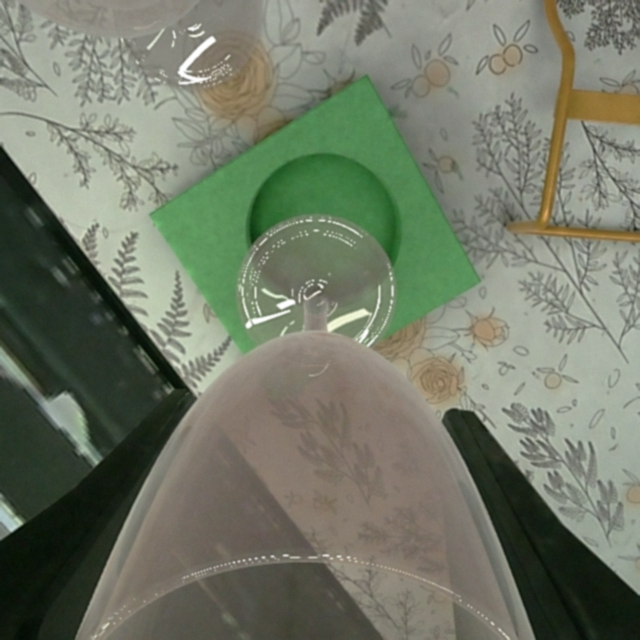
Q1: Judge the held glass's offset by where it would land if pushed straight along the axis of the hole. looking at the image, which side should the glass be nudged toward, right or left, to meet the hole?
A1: right
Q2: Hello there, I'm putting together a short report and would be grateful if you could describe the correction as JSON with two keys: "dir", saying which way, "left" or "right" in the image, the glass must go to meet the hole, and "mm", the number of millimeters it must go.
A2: {"dir": "right", "mm": 3.6}
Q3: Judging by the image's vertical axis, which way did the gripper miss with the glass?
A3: Down
